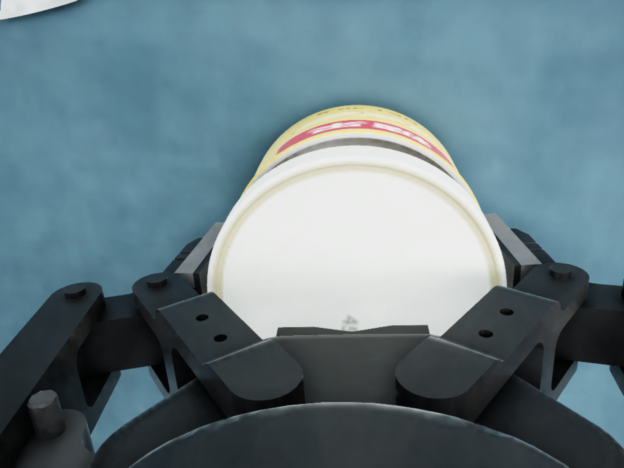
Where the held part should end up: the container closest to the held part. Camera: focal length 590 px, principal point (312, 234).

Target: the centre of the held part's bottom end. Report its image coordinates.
(354, 283)

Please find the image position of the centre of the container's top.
(356, 259)

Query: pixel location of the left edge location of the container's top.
(226, 259)

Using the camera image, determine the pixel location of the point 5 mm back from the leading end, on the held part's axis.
(354, 292)

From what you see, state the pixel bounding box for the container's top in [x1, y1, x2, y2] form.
[229, 132, 489, 365]

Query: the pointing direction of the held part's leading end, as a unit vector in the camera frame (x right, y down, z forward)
[0.07, -0.40, 0.91]

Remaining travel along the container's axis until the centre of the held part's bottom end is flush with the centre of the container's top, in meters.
0.0082 m

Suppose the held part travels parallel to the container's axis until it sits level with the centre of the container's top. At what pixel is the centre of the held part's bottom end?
(354, 269)

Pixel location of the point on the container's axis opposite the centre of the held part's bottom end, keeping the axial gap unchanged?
(356, 272)

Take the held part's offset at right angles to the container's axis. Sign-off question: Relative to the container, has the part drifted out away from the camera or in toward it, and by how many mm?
Out away from the camera, 3.2 mm

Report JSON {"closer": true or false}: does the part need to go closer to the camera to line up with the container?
{"closer": true}

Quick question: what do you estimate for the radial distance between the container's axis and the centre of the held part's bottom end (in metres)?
0.0032 m
